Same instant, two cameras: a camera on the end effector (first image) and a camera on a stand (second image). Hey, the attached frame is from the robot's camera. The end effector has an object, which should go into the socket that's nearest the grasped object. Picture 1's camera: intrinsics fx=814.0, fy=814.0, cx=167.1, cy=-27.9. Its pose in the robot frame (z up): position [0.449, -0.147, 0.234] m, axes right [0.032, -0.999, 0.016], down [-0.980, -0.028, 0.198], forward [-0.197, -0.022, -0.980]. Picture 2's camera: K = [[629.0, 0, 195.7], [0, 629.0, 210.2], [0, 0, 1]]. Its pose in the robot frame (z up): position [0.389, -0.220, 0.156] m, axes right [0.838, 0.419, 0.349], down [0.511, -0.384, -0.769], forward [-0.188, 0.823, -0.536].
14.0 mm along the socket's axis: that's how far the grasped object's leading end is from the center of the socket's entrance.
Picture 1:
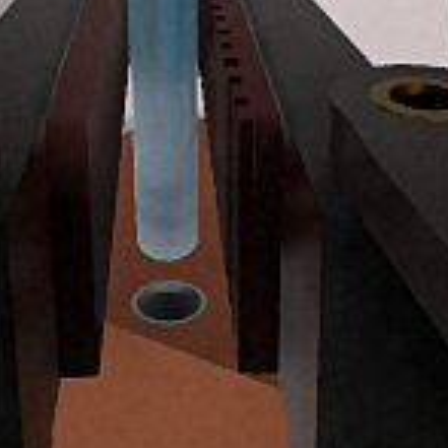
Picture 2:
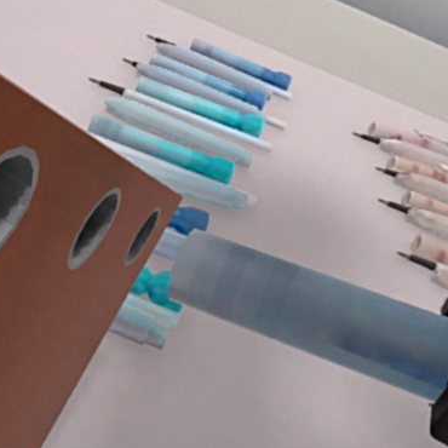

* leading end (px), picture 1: (167, 238)
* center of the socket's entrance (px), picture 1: (169, 301)
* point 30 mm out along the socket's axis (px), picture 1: (164, 148)
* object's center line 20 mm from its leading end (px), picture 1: (165, 145)
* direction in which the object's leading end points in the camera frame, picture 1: [0.02, 0.91, 0.40]
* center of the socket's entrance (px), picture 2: (95, 228)
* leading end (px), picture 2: (184, 264)
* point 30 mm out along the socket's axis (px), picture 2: (277, 335)
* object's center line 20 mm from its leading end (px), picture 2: (322, 315)
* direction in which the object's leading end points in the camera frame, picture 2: [-0.91, -0.31, 0.26]
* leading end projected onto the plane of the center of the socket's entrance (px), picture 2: (100, 215)
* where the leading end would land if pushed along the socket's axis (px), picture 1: (169, 310)
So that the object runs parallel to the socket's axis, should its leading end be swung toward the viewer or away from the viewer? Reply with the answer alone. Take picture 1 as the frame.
toward
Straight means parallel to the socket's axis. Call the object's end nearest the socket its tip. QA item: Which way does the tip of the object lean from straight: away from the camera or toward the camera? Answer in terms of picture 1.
The tip leans 12.4° away from the camera.
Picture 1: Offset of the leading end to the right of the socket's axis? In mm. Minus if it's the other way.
0.0
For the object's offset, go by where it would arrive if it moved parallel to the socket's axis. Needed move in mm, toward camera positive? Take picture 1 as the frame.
-2.6 mm
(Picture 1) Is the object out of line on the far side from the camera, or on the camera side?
On the camera side, 2.6 mm.
